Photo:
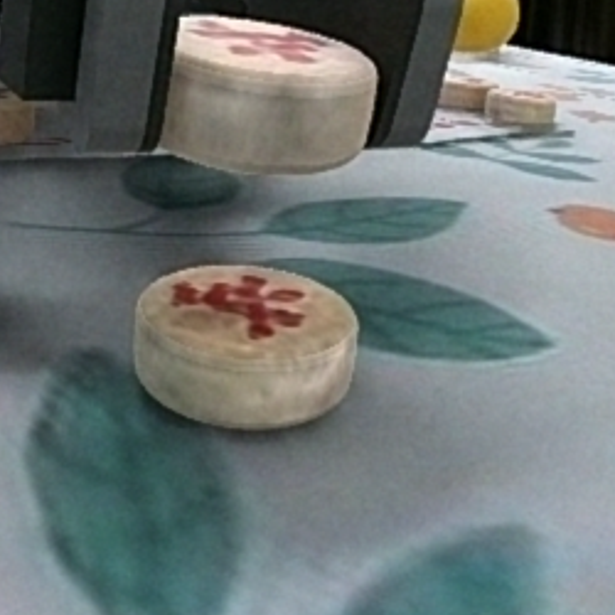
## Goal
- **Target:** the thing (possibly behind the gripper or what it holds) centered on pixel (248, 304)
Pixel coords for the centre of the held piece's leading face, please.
(244, 132)
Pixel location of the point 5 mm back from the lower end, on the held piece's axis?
(251, 86)
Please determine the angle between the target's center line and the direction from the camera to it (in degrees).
64 degrees
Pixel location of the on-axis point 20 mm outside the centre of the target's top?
(264, 131)
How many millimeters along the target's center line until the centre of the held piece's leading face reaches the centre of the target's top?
20 mm
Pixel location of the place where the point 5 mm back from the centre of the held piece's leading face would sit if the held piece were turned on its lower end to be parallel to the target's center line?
(248, 84)
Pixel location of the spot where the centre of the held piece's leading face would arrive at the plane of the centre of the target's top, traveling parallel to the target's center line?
(229, 306)
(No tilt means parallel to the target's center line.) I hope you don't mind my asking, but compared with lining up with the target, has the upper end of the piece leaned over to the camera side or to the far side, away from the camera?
Camera side
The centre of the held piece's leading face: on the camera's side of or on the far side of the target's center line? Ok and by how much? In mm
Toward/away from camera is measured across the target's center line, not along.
Camera's side, 1 mm
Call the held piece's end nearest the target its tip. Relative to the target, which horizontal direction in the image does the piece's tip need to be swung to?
Right
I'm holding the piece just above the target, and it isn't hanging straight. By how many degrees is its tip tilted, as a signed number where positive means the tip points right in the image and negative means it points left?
-3°
